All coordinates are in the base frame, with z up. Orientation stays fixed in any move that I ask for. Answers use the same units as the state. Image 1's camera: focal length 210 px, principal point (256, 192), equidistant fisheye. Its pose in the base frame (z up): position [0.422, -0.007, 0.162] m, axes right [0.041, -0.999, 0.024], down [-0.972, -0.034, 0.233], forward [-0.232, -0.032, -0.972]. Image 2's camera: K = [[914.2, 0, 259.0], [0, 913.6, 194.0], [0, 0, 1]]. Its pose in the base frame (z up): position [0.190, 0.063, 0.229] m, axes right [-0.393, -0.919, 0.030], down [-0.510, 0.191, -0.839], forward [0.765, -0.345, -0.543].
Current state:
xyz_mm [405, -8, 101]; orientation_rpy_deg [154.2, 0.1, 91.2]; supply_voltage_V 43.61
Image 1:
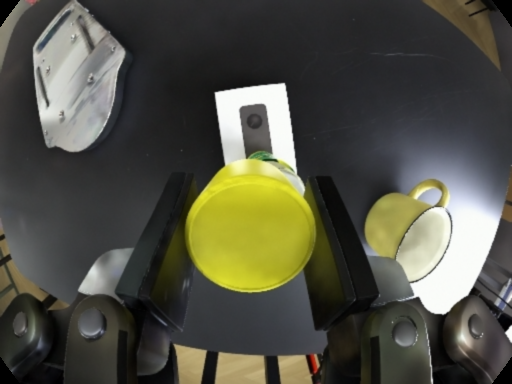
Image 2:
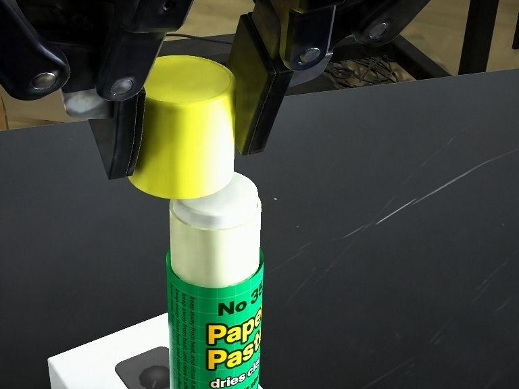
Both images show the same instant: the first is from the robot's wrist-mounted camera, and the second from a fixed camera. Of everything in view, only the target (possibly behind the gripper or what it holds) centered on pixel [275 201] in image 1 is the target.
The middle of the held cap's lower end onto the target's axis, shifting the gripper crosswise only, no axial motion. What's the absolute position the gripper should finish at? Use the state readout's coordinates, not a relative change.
[403, -18, 101]
